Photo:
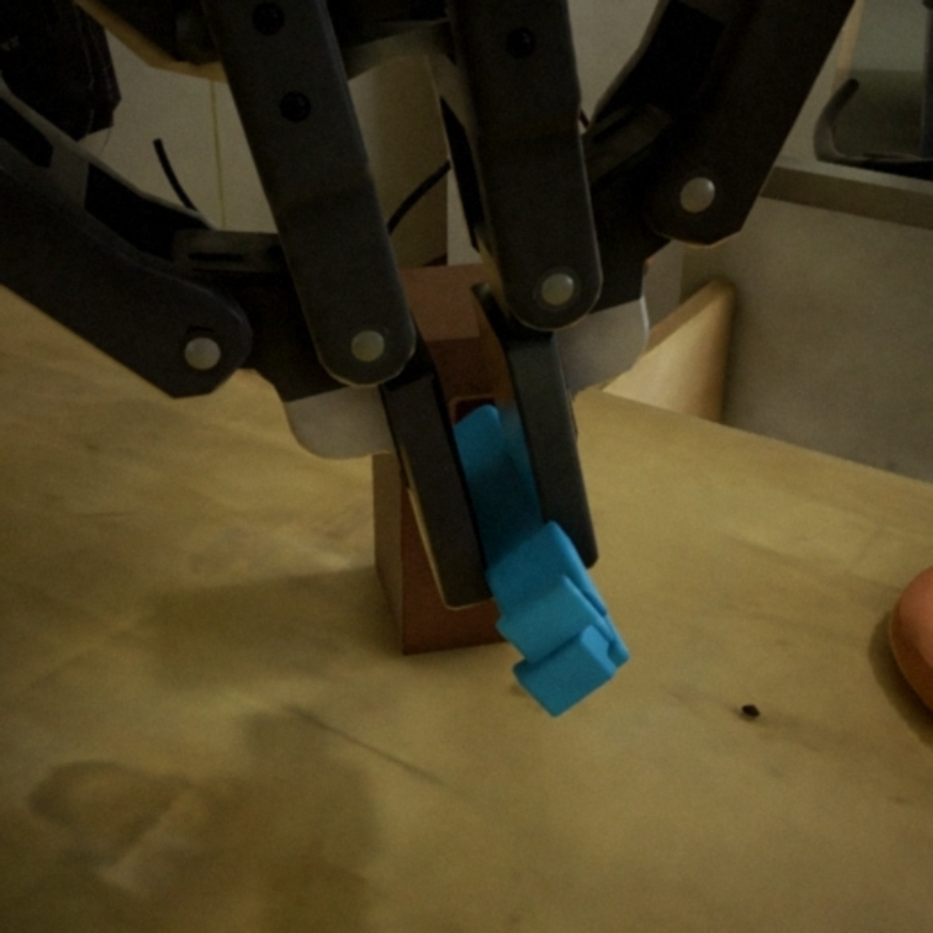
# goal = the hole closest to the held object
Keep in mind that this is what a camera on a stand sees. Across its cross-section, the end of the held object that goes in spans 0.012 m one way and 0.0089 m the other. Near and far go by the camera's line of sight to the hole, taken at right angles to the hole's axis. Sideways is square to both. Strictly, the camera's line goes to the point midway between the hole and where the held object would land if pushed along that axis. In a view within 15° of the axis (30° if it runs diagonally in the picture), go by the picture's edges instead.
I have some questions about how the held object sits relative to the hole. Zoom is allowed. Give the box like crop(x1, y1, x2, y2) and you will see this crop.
crop(330, 310, 620, 600)
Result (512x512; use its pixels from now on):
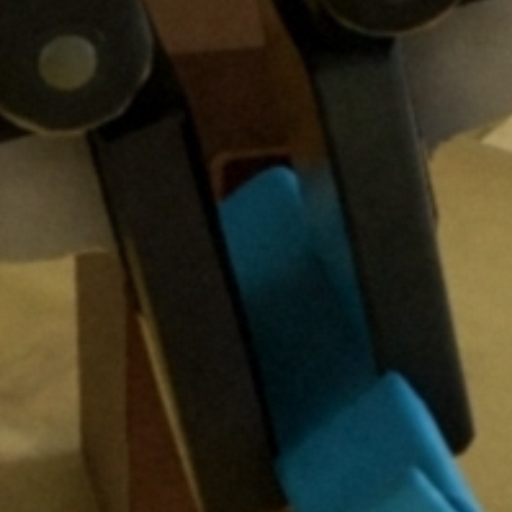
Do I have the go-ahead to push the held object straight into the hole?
Not yet. Roll the held object 36° clockwise, as seen from its tail end. Move the held object 3.9 mm to the right and 3.6 mm away from the viewer. Then push it straight in.
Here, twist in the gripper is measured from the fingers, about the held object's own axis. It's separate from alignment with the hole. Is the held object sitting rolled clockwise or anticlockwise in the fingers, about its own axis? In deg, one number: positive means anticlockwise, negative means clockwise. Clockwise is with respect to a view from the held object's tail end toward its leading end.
+23
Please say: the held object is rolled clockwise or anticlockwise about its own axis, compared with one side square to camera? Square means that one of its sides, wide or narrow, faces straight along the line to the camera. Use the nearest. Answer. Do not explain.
anticlockwise
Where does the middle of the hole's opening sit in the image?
(288, 199)
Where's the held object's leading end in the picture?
(254, 226)
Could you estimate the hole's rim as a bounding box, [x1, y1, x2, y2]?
[222, 148, 354, 249]
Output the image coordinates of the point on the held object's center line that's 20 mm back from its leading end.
(309, 340)
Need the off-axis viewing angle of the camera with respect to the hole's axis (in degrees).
31
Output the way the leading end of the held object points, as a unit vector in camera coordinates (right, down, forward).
[-0.22, -0.49, 0.85]
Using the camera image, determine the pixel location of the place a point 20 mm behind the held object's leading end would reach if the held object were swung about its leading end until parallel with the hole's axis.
(311, 341)
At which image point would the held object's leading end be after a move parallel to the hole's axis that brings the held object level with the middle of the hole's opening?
(235, 189)
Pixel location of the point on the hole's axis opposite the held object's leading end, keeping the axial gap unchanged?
(308, 236)
